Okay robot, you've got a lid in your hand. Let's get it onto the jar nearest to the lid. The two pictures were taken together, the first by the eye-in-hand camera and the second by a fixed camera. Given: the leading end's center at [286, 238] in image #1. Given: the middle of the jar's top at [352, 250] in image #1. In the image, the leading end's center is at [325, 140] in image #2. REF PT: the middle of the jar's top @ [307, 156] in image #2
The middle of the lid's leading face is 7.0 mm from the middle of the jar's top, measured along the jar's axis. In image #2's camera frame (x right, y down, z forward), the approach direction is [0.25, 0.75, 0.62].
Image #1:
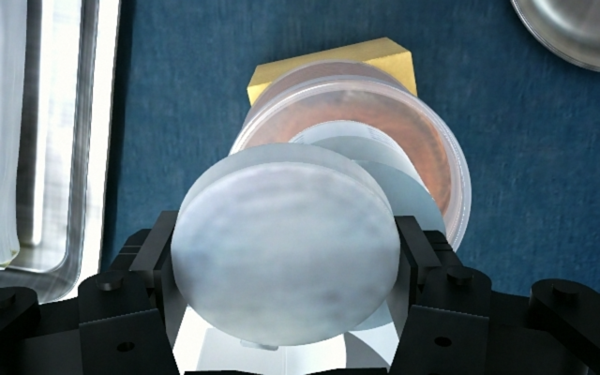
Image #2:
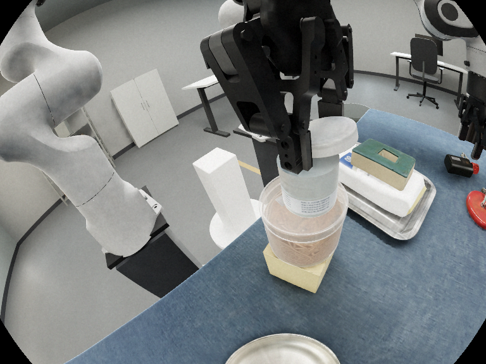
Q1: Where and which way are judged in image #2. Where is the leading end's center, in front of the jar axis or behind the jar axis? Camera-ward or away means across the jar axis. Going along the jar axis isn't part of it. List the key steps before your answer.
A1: Image #2: leading end at [325, 140], jar at [307, 156]
Image #1: leading end at [286, 238], jar at [352, 250]
Let g be the gap along the axis, d the offset away from image #2's camera, and s the offset to the right in image #2
s ≈ 14.2 mm
In image #2 it looks 11.5 mm out along the axis: 0.83 g + 0.56 d - 0.03 s = 11.5
In image #1 it looks -14.9 mm across the axis (right is positive): -0.95 d - 0.31 s = -14.9
Solving: g = 6.9 mm, d = 11.1 mm
So: behind
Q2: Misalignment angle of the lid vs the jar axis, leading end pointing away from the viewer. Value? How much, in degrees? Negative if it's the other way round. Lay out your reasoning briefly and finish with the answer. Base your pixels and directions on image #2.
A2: Leading end at [325, 140]
10 mm back along its center line: [322, 128]
If it were straight, that would be at [325, 129]
The difference has a component of 0.5 px away from the viewer
At about 0.59 px/mm, that's 0.5 / 0.59 = 0.8 mm
Its tail end leans asin(0.8 / 10) = 5° that way, so its leading end points toward the viewer
So: -5
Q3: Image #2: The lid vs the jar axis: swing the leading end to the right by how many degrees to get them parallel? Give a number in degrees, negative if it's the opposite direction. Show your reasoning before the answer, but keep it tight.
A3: Leading end at [325, 140]
10 mm back along its center line: [322, 128]
If it were straight, that would be at [325, 129]
The difference has a component of 2.5 px to the left
At about 1.31 px/mm, that's 2.5 / 1.31 = 1.9 mm
Its tail end leans asin(1.9 / 10) = 11° that way, so its leading end points to the right
So: -11
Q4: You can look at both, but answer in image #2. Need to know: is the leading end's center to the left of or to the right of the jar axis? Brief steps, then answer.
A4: Leading end at [325, 140], jar at [307, 156]
Gap along the axis ≈ 7.0 mm
Pushed straight on, it lands at [325, 148]
Its miss has a component of 18.1 px to the right
Scale that way ≈ 1.28 px/mm
Offset = 18.1 / 1.28 = 14.1 mm
So: right
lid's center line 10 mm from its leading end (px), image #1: [286, 264]
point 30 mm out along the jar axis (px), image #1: [365, 313]
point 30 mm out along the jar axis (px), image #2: [304, 119]
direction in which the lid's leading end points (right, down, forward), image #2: [0.39, 0.79, 0.47]
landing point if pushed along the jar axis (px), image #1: [286, 227]
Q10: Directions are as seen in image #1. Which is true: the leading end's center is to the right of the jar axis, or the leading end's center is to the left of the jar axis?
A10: left
